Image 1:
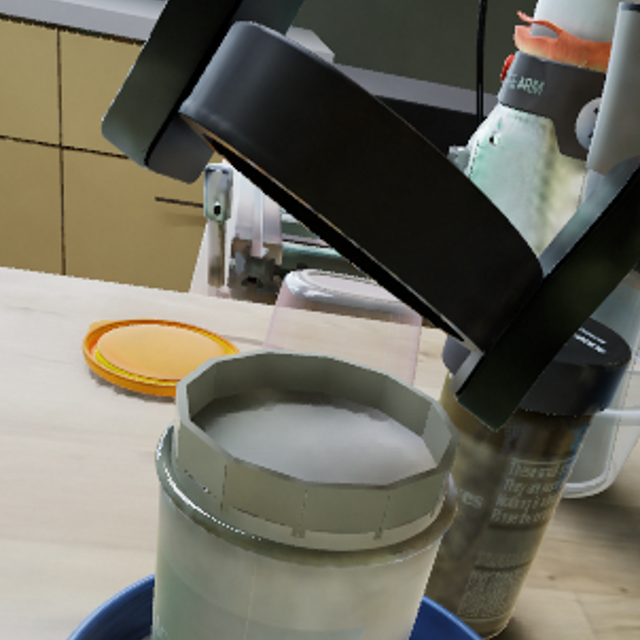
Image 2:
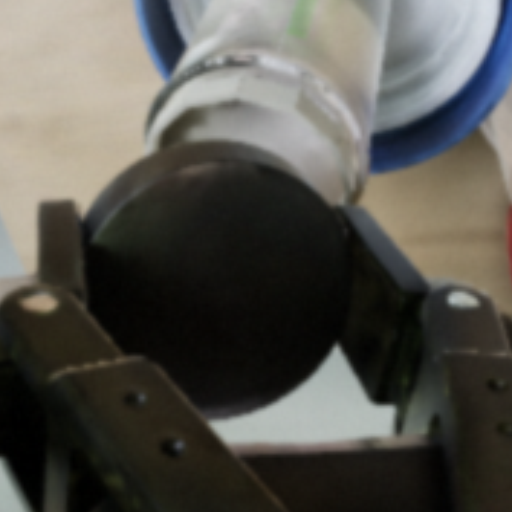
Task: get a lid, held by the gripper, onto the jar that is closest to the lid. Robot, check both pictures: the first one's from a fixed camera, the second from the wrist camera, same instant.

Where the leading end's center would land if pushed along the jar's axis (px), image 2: (235, 188)
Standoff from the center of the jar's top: 25.1 mm
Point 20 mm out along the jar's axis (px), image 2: (221, 251)
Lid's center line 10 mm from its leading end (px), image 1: (383, 178)

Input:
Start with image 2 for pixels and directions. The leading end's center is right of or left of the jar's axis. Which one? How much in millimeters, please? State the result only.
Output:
Left, 1.4 mm

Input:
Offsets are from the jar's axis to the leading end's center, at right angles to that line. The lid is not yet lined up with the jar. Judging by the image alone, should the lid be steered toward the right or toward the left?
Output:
Toward the right
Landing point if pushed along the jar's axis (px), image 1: (307, 410)

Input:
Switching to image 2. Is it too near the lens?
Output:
No

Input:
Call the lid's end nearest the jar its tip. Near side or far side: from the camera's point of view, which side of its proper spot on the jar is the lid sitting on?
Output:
Far side
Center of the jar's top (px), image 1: (319, 409)
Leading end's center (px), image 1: (337, 243)
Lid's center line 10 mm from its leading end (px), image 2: (216, 295)

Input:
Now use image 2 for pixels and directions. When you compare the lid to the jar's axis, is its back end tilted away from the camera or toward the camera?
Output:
Toward

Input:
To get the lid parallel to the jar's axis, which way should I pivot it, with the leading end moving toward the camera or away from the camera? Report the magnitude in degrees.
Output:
Toward, 26 degrees
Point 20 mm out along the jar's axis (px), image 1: (343, 281)
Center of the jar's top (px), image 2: (243, 186)
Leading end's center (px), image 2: (205, 271)

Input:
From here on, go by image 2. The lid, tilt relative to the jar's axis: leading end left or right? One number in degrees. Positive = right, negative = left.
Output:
-19

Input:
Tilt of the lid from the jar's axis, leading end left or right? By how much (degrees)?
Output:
Left, 19 degrees
